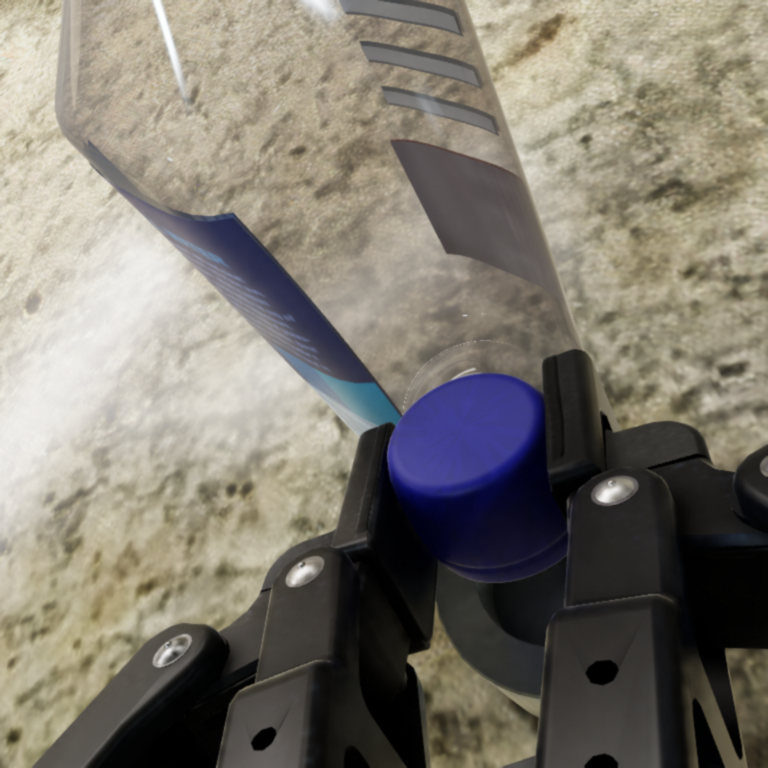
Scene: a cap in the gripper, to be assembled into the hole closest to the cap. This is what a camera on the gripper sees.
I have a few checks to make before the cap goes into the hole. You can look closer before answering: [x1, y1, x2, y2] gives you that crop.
[290, 350, 690, 750]
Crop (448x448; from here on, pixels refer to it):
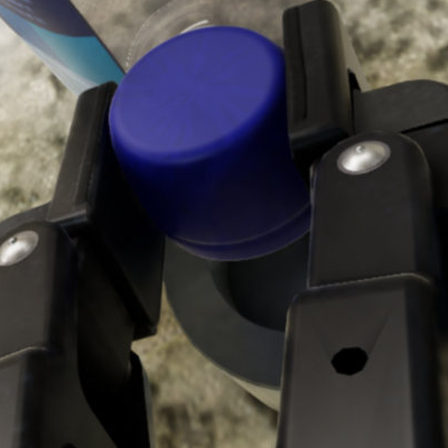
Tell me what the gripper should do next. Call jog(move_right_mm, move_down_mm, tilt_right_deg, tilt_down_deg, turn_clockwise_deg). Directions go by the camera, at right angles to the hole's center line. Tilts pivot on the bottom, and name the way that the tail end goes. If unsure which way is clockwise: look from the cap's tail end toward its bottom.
jog(-0.6, -1.6, 2, 16, 0)
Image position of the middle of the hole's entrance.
[291, 242]
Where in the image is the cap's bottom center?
[248, 182]
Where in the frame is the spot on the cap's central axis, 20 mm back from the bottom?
[204, 95]
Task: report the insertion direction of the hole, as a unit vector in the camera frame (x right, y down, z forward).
[0.39, 0.51, 0.77]
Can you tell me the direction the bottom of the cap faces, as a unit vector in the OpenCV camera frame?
[0.41, 0.71, 0.58]
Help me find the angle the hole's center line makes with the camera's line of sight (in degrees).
23°
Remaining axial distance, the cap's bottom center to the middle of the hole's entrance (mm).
32.5 mm
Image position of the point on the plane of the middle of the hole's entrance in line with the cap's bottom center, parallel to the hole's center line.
[295, 251]
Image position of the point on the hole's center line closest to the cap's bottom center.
[243, 173]
